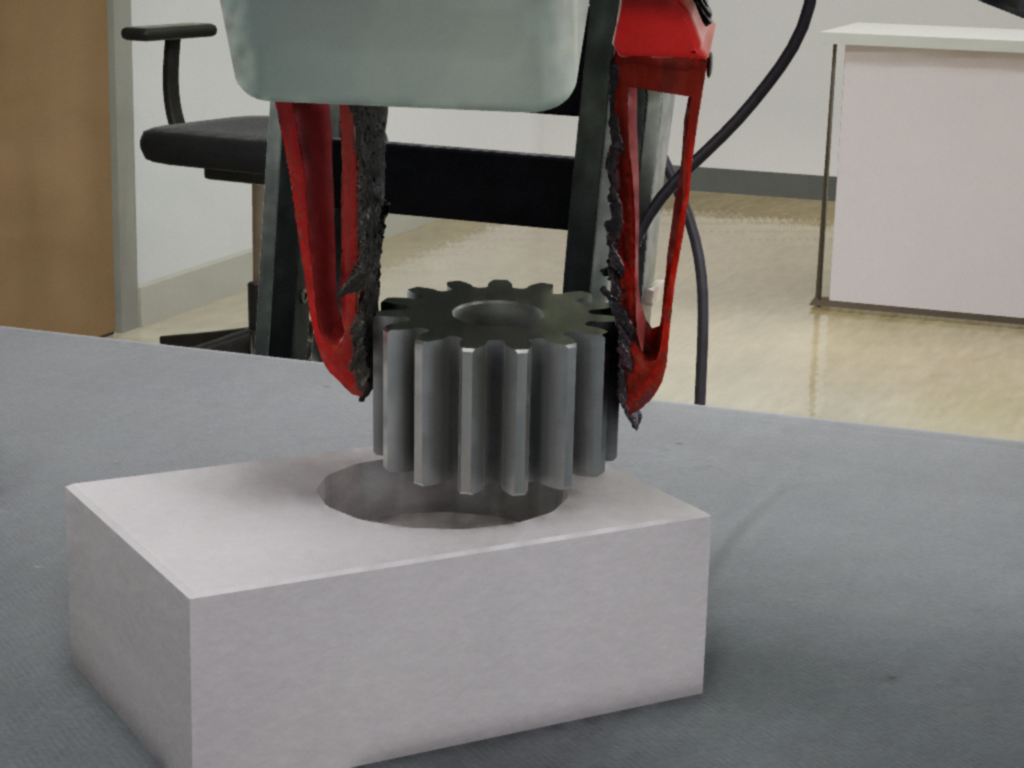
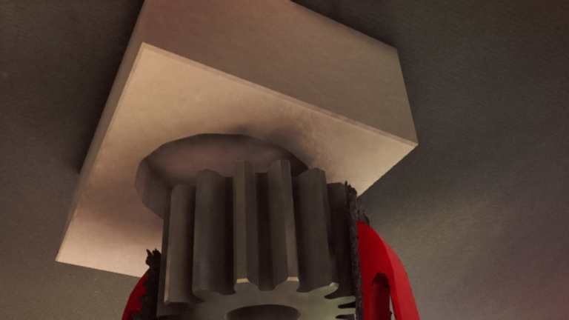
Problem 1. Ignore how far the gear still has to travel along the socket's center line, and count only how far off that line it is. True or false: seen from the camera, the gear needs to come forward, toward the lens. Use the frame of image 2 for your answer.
False

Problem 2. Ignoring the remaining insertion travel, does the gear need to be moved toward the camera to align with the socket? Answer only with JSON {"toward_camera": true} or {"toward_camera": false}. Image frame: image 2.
{"toward_camera": false}

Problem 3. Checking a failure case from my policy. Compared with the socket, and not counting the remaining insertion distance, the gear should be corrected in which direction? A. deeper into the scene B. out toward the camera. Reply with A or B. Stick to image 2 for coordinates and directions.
A

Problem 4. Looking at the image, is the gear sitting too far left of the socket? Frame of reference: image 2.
No

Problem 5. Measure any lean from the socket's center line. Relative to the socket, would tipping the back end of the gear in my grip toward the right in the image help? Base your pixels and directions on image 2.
No

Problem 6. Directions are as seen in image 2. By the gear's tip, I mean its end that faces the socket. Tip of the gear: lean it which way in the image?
Right

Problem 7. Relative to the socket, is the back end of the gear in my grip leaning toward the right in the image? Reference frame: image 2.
Yes

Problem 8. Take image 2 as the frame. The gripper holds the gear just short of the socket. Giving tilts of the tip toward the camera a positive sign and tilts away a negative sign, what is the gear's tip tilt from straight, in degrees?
+4°

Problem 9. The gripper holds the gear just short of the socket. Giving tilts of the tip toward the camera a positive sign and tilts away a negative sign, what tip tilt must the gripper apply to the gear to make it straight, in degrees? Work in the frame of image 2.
-4°

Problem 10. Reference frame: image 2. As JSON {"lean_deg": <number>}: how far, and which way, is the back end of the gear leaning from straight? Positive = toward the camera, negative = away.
{"lean_deg": -4}
